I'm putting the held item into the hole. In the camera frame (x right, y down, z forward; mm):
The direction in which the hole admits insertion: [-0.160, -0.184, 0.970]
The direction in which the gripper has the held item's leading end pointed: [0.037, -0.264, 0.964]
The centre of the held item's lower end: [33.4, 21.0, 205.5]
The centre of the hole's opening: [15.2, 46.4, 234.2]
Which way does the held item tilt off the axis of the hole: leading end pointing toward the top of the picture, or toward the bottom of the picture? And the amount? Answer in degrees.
Up, 5 degrees
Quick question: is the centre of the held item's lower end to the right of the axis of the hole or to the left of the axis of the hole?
Right
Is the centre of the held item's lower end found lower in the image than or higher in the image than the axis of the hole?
Higher
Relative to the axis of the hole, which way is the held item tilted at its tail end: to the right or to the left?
Left
